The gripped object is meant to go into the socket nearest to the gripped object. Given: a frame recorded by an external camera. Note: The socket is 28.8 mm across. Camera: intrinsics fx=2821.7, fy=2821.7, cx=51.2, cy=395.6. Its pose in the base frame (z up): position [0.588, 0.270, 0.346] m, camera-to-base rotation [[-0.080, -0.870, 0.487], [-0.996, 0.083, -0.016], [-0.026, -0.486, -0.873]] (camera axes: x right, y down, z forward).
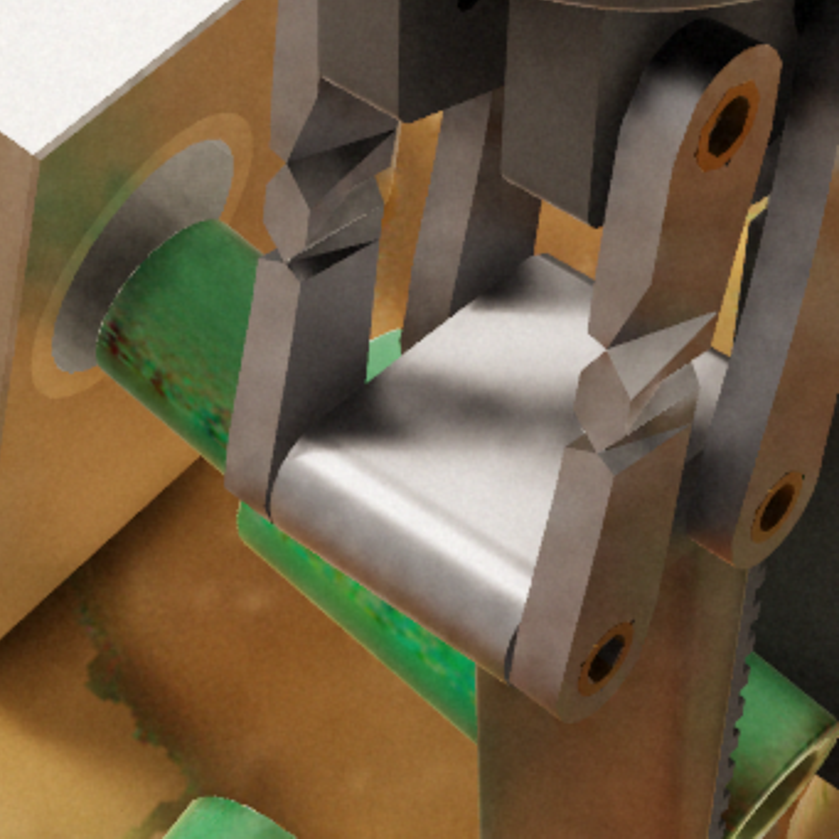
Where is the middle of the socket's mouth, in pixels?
(144, 257)

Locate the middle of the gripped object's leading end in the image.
(161, 295)

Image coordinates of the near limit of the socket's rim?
(103, 228)

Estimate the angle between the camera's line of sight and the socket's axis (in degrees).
70

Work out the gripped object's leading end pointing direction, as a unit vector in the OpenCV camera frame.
[-0.69, -0.60, 0.40]

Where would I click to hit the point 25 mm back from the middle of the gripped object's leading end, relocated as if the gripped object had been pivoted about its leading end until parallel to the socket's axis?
(350, 432)

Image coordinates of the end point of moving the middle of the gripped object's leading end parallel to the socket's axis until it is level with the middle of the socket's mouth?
(142, 281)

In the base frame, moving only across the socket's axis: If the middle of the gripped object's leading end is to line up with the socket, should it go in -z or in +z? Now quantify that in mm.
4 mm +z

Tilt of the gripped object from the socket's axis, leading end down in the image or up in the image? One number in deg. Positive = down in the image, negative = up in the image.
-4

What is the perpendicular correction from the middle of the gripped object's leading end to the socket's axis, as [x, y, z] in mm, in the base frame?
[0.2, -0.2, 4.3]

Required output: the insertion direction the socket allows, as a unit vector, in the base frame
[0.72, 0.70, 0.00]

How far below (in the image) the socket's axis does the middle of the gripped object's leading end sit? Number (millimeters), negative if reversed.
+2

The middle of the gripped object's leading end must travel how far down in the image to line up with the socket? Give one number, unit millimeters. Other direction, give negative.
-2

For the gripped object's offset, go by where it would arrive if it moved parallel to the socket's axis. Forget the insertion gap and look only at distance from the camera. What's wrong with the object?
Too far from the camera.

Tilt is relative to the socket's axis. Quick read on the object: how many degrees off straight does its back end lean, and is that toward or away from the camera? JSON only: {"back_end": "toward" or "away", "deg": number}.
{"back_end": "toward", "deg": 4}

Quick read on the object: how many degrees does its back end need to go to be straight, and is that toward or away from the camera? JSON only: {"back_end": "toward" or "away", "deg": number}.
{"back_end": "away", "deg": 4}

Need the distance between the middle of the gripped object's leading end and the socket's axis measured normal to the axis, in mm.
4
